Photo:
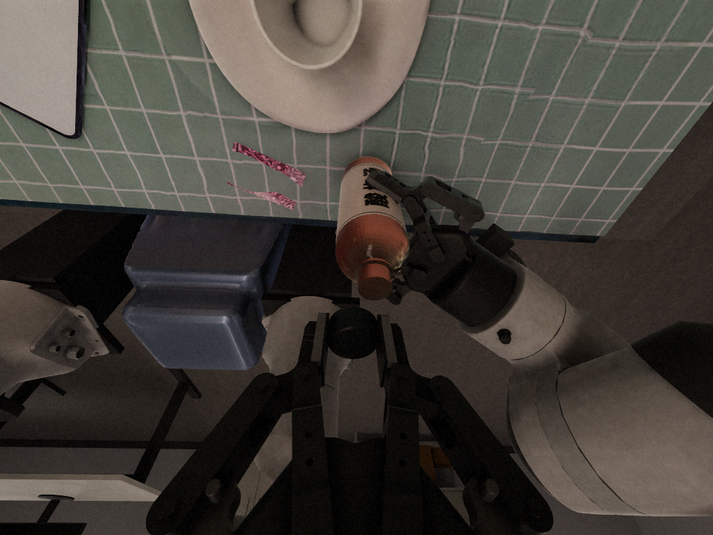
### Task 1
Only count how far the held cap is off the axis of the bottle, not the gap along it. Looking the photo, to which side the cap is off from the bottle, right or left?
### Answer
Left
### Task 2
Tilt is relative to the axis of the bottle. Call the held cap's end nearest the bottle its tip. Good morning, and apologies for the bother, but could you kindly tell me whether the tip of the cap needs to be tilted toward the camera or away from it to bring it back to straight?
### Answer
Toward
